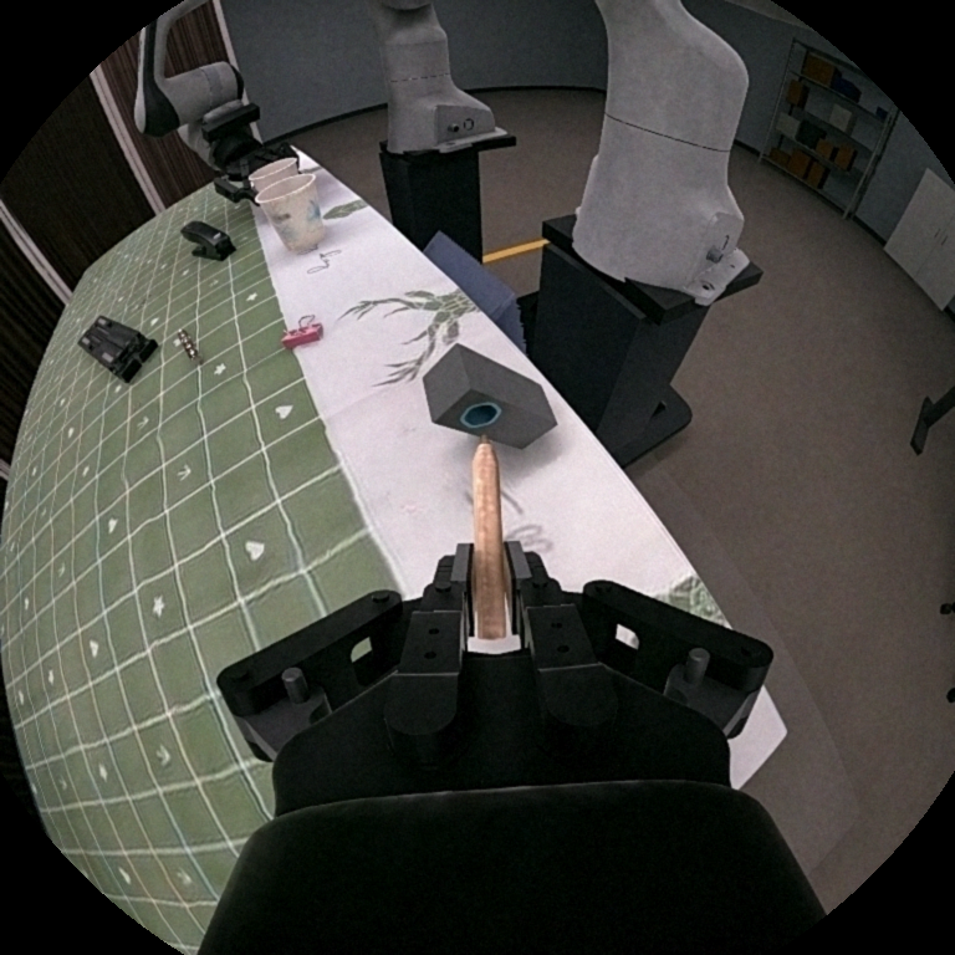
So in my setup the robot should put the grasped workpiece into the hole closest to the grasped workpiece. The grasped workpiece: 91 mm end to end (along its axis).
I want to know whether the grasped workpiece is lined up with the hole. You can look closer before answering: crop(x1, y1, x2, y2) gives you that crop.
crop(400, 380, 580, 560)
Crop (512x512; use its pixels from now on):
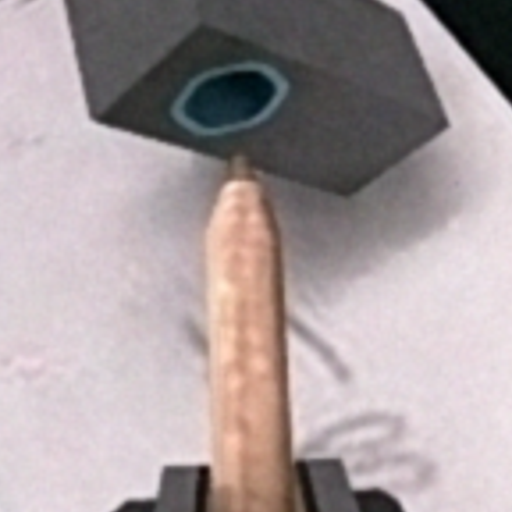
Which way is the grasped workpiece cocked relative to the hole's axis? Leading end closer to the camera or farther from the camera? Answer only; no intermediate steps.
closer
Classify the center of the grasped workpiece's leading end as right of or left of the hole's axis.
left
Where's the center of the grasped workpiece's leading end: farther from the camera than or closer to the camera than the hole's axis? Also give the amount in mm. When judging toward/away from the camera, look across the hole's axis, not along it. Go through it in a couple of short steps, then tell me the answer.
Leading end at (240,159), hole at (230,99)
Gap along the axis ≈ 19.4 mm
Pushed straight in, it lands at (212,66)
Its miss has a component of 37.0 px closer to the camera
Scale that way ≈ 3.23 px/mm
Offset = 37.0 / 3.23 = 11.5 mm
Answer: closer, 11.5 mm
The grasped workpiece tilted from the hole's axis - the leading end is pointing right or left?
right
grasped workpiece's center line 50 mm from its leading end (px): (252,466)
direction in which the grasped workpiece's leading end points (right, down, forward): [-0.03, -0.95, 0.32]
